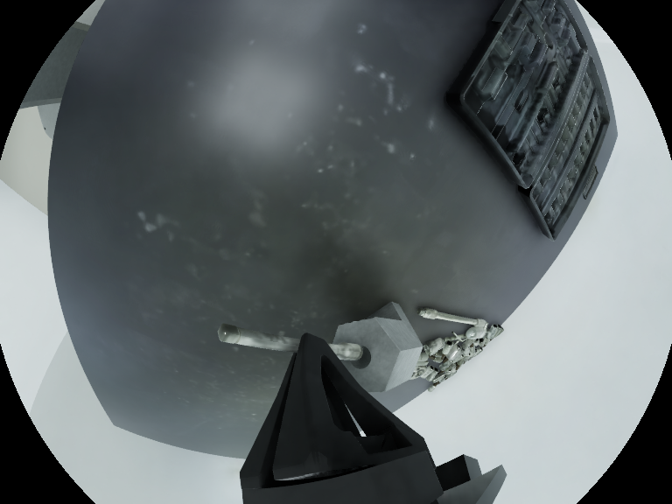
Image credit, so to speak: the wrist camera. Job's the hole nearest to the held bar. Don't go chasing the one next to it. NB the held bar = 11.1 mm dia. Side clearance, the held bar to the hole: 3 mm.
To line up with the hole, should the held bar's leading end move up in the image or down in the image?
Down
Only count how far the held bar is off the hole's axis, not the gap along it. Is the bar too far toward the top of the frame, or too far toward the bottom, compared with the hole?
Too far toward the top
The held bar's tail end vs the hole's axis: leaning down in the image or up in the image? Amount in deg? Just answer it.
Up, 6 degrees
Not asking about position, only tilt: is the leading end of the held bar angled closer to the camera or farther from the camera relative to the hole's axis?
Closer
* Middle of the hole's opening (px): (360,357)
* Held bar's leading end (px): (357,352)
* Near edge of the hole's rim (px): (371,355)
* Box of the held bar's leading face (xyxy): [350, 344, 363, 360]
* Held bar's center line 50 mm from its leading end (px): (303,346)
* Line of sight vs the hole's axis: 30 degrees
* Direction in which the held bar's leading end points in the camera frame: [0.63, 0.37, 0.69]
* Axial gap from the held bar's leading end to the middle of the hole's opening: 0.50 cm
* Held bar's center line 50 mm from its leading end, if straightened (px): (306,355)
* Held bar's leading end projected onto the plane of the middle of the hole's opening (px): (360,351)
